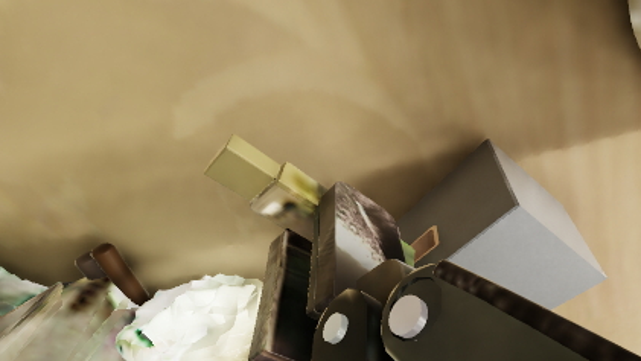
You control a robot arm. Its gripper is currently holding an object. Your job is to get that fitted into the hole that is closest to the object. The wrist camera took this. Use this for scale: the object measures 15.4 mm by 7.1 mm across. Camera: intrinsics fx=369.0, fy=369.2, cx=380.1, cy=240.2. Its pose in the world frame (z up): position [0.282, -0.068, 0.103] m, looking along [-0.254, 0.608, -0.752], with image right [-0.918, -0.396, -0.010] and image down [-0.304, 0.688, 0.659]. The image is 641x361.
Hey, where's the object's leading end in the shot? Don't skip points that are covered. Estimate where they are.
x=395, y=266
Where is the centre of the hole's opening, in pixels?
x=415, y=251
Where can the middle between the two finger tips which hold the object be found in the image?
x=333, y=225
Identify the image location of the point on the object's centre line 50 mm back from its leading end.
x=242, y=170
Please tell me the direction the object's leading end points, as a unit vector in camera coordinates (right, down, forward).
[0.71, 0.47, 0.52]
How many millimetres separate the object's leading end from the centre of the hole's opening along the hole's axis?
3 mm
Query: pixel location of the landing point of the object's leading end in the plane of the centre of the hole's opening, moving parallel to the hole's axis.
x=403, y=271
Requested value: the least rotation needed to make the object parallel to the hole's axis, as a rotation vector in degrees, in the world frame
[1, 5, 5]
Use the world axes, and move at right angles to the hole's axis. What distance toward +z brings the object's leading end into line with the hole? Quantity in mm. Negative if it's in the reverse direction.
-4
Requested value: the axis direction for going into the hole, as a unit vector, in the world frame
[-0.96, 0.27, 0.00]
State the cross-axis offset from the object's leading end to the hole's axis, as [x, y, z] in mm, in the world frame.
[-1.5, -5.3, -4.1]
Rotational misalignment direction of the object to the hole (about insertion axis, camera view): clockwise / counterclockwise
clockwise
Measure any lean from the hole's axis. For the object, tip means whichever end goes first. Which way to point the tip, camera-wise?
Toward the camera.
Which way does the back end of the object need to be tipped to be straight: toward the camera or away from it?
The back end needs to be tipped away from the camera.
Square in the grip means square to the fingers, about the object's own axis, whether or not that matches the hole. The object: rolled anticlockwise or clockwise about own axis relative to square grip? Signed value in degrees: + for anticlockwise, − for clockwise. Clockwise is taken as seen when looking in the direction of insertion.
-15
